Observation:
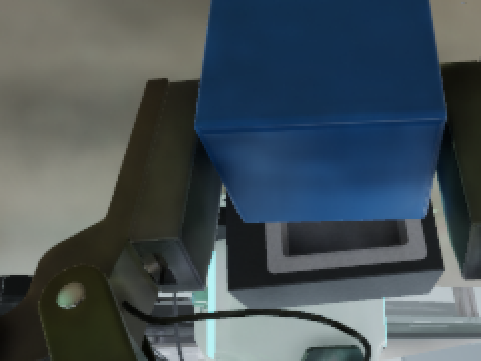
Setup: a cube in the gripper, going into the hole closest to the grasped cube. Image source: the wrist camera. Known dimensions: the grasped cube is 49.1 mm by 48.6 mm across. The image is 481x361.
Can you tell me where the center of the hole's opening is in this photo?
(338, 191)
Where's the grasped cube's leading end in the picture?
(331, 143)
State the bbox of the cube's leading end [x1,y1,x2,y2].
[241, 71, 426, 225]
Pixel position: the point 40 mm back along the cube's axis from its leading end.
(320, 55)
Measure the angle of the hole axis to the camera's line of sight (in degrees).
20°
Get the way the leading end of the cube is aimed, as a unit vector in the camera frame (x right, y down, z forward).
[0.11, 0.53, 0.84]
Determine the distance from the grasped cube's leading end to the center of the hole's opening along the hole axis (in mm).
75.3 mm
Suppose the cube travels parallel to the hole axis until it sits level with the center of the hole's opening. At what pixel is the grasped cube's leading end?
(338, 220)
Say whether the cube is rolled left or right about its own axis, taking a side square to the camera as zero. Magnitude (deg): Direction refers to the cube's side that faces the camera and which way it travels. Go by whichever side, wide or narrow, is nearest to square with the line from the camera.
left, 5°
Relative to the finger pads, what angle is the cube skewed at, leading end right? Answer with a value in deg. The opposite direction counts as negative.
0
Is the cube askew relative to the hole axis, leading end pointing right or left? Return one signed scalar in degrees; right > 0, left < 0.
1
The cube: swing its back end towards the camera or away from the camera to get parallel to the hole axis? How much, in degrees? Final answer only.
towards, 5°
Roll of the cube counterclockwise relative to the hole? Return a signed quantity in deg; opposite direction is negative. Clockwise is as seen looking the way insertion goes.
-5
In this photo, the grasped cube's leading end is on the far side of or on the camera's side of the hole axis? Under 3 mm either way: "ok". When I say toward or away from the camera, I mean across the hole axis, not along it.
camera's side
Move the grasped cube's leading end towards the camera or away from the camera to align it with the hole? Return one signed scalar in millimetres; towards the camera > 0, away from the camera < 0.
-12.5
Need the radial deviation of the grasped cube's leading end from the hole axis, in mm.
12.5 mm
